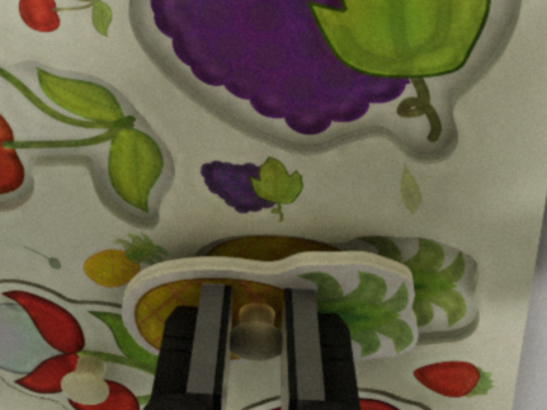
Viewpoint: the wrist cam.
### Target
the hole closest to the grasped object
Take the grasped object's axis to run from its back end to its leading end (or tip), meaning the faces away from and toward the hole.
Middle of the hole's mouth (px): (328, 290)
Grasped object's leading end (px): (267, 307)
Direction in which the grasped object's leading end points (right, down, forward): [0.08, -0.67, 0.74]
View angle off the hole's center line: 50.1 degrees
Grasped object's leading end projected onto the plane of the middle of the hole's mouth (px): (270, 283)
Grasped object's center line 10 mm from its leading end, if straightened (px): (263, 343)
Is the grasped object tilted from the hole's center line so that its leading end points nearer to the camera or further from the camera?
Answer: Nearer
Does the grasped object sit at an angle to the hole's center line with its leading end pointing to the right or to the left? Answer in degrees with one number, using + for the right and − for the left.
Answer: -3.9
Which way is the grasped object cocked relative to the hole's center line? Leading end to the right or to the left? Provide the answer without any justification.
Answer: Left
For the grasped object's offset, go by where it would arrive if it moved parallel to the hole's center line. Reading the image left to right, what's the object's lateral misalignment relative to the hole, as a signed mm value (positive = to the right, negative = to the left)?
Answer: -13.8 mm
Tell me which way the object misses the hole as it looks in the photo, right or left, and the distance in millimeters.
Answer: Left, 13.8 millimeters
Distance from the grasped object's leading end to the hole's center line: 13.8 mm
